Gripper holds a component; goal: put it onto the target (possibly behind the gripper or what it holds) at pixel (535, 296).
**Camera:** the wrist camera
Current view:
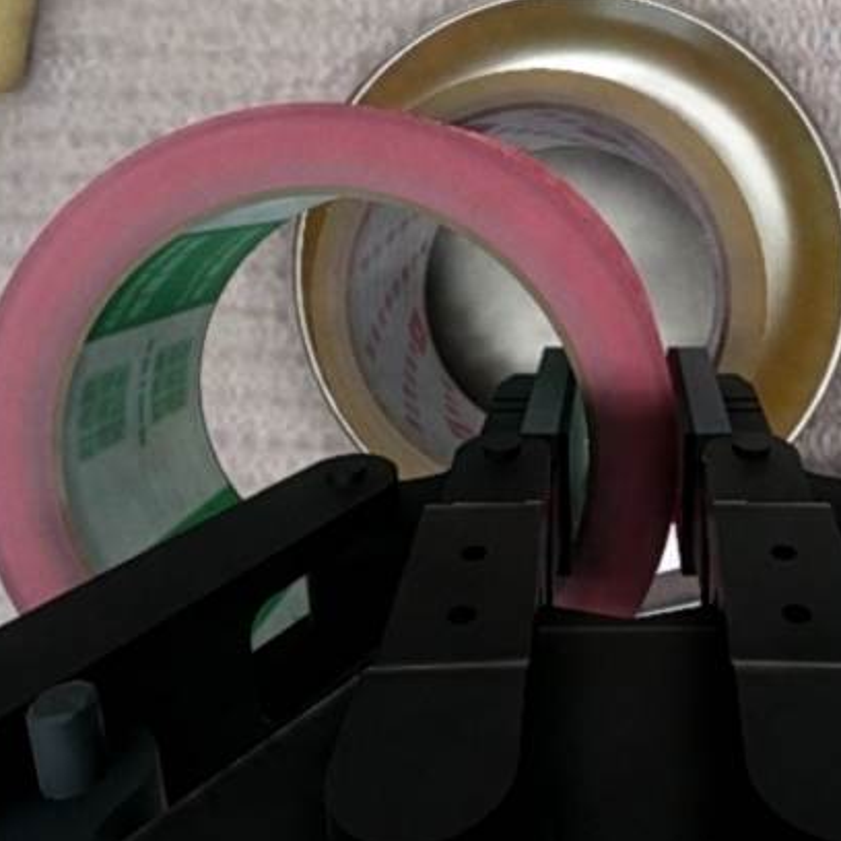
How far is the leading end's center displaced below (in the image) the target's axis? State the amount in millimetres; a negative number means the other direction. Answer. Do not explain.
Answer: 17
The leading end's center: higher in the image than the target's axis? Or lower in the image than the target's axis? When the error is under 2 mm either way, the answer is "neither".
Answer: lower
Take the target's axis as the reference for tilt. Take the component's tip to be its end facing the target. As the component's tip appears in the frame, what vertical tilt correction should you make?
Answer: Tip tilted down
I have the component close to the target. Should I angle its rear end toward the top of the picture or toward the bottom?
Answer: Top
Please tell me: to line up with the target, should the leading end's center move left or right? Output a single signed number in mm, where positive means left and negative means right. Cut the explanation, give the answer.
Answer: -25
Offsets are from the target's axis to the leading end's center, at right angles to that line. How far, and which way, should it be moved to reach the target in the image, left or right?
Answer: 25 mm right
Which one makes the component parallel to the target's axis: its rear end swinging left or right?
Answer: left
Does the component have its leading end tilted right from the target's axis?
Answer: no
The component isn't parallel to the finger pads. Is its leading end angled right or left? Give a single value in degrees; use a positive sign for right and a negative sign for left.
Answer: 0
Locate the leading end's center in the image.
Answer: x=399, y=386
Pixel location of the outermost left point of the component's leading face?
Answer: x=132, y=389
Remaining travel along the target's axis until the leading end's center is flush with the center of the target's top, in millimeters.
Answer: Can't tell exactly from nearly end-on: roughly 4 to 23 mm. A look from the side would help.
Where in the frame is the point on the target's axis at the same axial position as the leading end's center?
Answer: x=529, y=297
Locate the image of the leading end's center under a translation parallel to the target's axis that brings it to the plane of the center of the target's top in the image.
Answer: x=411, y=381
